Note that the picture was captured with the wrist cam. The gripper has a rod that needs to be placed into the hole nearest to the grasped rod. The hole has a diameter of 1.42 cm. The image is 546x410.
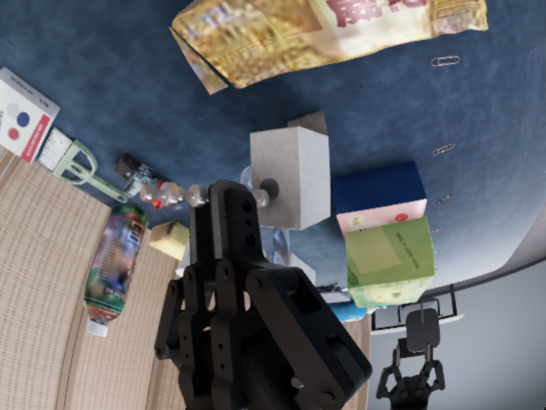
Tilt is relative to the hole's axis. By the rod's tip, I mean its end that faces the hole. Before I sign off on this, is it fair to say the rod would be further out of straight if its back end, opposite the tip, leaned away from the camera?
Yes

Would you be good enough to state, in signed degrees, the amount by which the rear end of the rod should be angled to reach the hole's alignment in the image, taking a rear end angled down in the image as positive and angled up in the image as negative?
+8°

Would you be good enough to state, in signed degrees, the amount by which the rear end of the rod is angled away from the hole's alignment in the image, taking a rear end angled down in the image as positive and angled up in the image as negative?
-8°

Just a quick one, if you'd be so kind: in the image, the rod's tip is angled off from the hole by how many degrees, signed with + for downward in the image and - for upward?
+8°

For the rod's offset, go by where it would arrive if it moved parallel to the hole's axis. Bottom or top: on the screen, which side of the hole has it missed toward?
bottom

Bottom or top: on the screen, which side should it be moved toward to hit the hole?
top

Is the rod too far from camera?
Yes

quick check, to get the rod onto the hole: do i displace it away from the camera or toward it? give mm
toward the camera, 4 mm

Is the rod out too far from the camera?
Yes
